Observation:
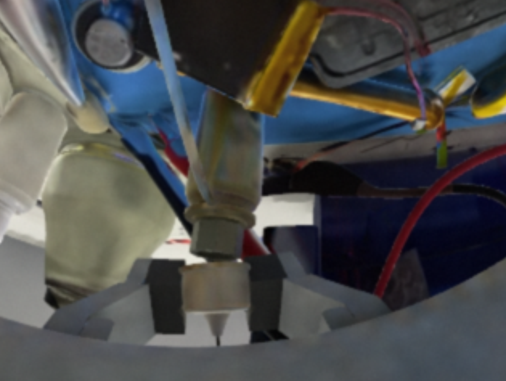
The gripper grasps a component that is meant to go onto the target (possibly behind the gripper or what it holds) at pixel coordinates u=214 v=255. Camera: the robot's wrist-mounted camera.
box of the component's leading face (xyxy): [178, 261, 250, 274]
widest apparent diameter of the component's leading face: 72 px
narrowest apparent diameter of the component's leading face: 12 px
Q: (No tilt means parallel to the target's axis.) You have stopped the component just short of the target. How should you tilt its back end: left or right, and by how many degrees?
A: Left, 10°
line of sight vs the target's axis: 79°
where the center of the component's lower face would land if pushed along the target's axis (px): (215, 258)
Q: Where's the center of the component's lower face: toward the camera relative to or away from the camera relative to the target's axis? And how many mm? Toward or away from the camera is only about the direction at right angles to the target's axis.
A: Unclear from this view: probably between 4.0 mm toward and 6.0 mm away. A closer look or another angle would help.
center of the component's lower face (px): (214, 268)
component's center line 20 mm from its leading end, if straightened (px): (203, 337)
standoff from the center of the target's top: 2.8 mm
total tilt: 10°
